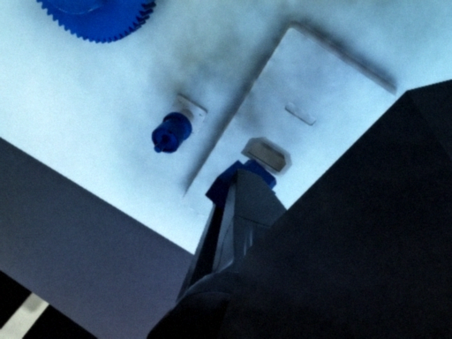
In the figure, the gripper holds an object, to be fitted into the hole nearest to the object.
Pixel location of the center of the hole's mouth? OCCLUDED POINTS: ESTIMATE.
(268, 155)

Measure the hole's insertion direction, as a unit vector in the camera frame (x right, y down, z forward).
[0.31, -0.57, 0.76]

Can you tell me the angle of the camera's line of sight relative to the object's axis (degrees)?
37.2 degrees

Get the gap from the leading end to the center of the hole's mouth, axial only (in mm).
15.3 mm

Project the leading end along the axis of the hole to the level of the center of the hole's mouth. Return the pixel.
(267, 155)

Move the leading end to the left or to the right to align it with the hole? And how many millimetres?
right, 0.3 mm

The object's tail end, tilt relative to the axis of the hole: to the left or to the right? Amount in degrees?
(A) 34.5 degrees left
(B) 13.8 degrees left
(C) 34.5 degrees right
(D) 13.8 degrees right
B

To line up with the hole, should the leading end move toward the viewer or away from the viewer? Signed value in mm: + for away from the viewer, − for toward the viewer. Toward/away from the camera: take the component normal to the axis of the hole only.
-0.1
